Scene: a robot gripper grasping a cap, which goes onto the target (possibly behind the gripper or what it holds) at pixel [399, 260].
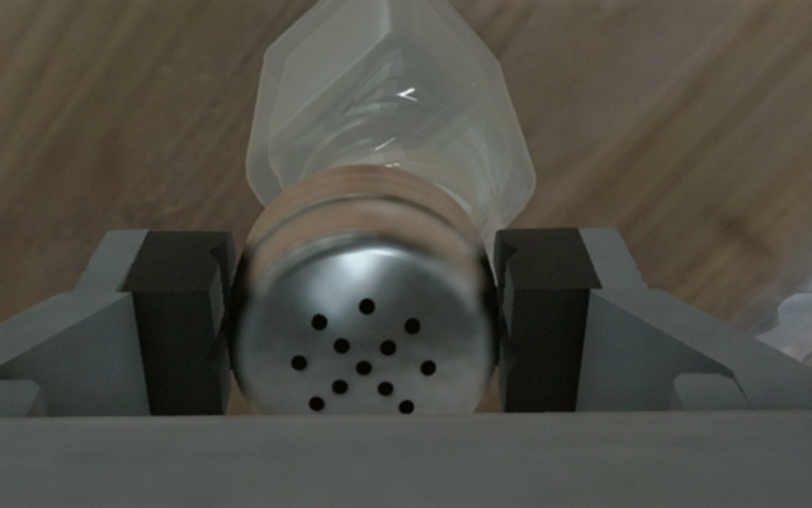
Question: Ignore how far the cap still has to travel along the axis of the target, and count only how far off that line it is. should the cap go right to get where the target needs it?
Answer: yes
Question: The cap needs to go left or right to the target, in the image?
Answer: Right
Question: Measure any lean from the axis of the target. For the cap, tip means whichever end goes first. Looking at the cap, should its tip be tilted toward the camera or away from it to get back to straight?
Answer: toward
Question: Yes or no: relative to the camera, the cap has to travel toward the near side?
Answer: No
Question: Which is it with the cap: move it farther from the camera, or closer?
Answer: Move it farther from the camera, 0.7 mm.
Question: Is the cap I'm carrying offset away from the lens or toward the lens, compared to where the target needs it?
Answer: It's offset toward the lens.
